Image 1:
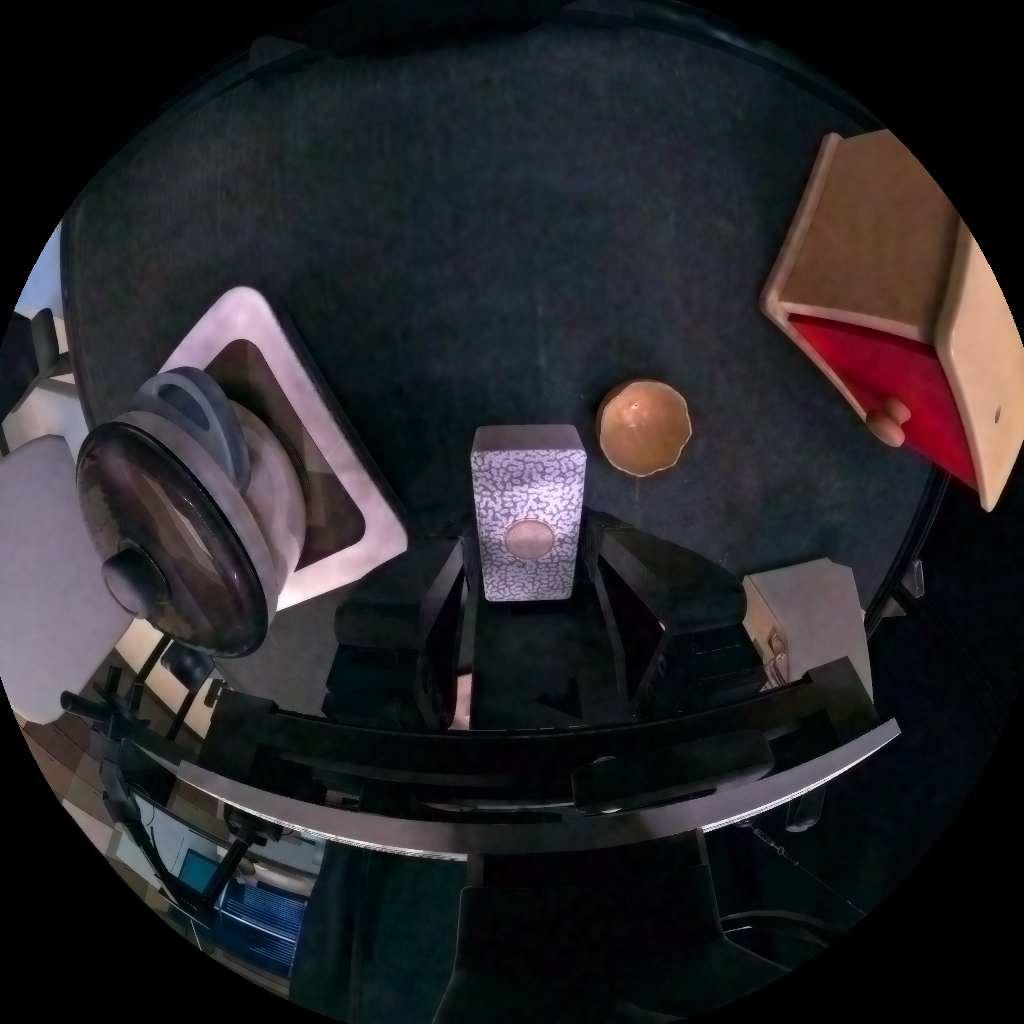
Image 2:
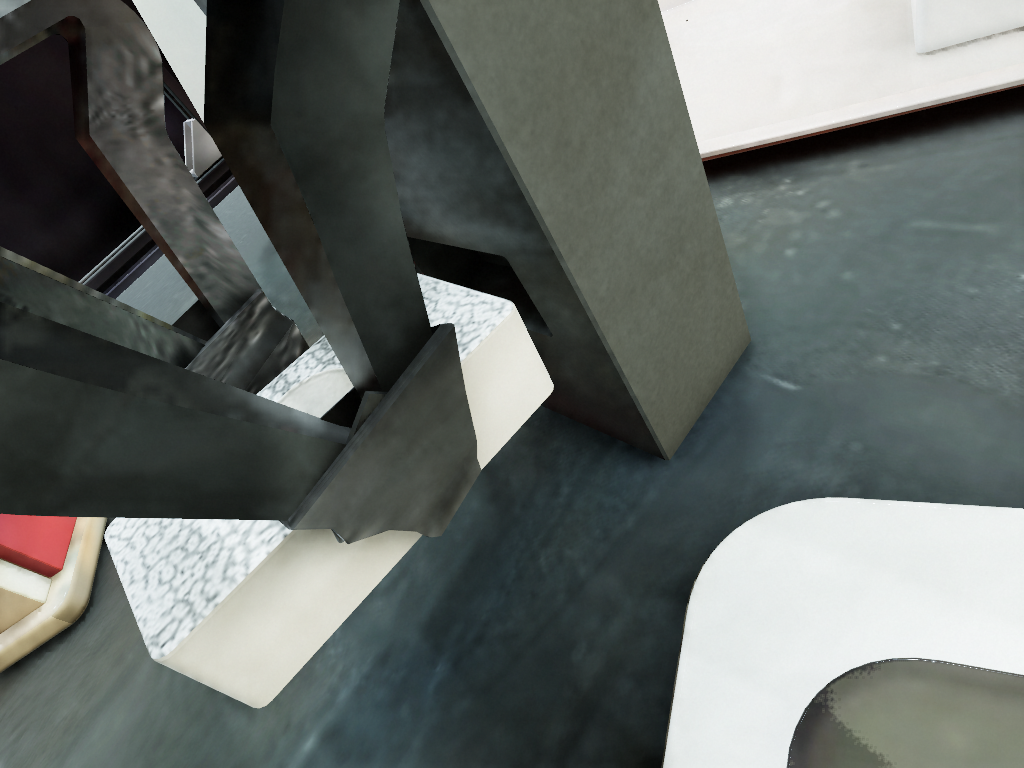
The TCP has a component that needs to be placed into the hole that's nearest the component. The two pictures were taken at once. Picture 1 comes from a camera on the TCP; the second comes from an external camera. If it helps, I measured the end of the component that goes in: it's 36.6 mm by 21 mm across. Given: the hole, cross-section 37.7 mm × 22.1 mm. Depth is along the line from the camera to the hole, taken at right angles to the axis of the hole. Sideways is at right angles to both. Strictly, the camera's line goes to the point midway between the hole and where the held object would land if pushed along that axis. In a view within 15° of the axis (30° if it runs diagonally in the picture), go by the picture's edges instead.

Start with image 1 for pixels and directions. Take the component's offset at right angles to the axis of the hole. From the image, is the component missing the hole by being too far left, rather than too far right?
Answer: Yes
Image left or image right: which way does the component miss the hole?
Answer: Image left
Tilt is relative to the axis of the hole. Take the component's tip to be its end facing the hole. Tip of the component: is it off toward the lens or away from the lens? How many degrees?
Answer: Away from the lens, 6°
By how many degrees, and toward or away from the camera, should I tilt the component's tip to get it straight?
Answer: 6 degrees, toward the camera.
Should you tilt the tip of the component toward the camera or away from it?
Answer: toward
